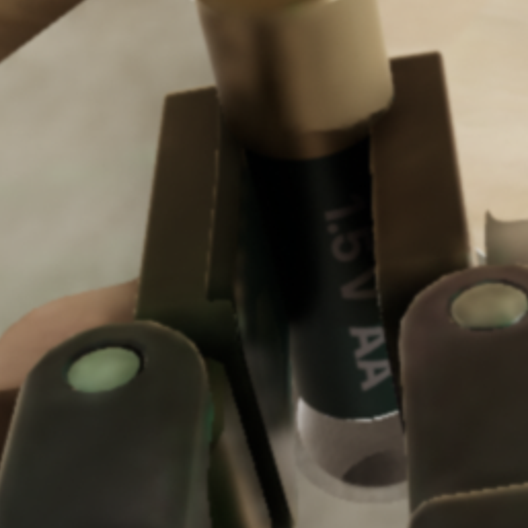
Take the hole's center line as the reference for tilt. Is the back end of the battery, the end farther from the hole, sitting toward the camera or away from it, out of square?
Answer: Away from it

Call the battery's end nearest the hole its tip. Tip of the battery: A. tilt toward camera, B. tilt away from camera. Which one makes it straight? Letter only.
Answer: B
